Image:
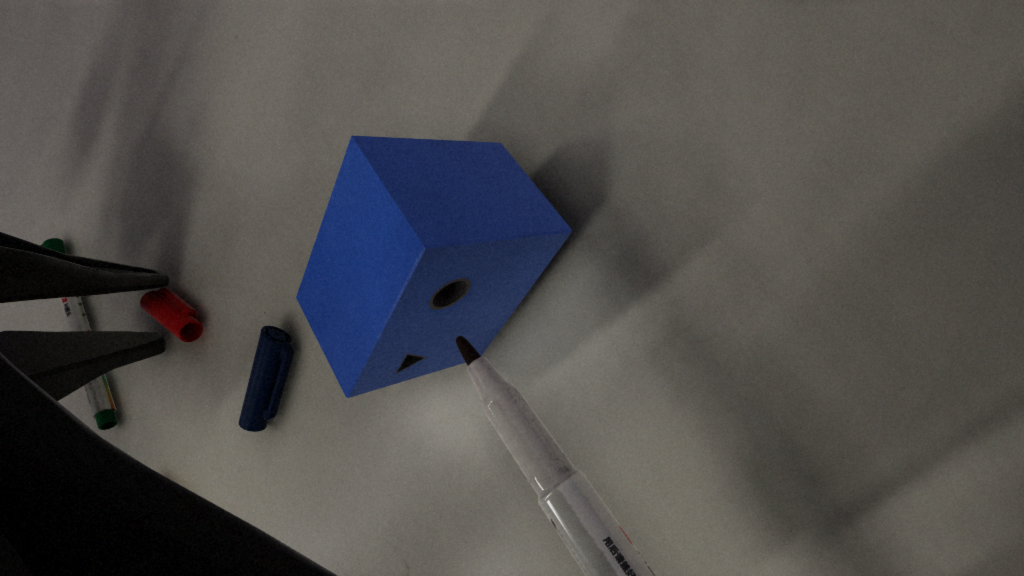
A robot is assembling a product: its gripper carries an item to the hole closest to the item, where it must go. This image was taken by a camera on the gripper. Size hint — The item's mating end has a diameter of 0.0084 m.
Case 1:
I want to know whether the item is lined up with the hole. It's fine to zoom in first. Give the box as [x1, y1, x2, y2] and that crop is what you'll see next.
[330, 220, 550, 440]
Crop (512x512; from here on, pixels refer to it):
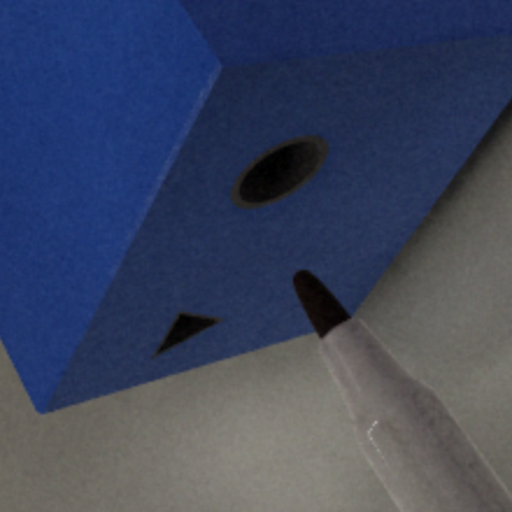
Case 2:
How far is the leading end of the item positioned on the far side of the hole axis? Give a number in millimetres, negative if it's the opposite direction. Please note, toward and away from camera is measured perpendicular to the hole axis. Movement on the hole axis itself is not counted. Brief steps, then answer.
Leading end at [297, 272], hole at [280, 172]
Gap along the axis ≈ 11.8 mm
Pushed straight in, it lands at [235, 174]
Its miss has a component of 22.4 px closer to the camera
Scale that way ≈ 4.74 px/mm
Offset = 22.4 / 4.74 = 4.7 mm
So: -4.7
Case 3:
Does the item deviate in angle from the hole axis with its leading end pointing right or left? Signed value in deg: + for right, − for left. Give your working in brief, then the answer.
Leading end at [297, 272]
20 mm back along its center line: [422, 455]
If it were straight, that would be at [414, 457]
The difference has a component of 7.5 px right
At about 11.86 px/mm, that's 7.5 / 11.86 = 0.6 mm
Its rear end leans asin(0.6 / 20) = 2° that way, so its leading end points left
So: -2
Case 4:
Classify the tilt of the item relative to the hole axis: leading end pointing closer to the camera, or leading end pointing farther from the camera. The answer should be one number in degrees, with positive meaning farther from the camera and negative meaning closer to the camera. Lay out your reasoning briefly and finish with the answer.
If it were straight, the item would be seen about 67° from end-on
It's seen about 71° from end-on
Its rear end leans 71 - 67 = 4° farther from the camera, so its leading end points closer to the camera
So: -4
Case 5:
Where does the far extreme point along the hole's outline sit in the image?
[290, 190]
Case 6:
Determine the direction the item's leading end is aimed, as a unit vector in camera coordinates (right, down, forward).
[-0.57, -0.75, 0.34]
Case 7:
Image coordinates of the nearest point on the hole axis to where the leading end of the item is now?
[341, 267]
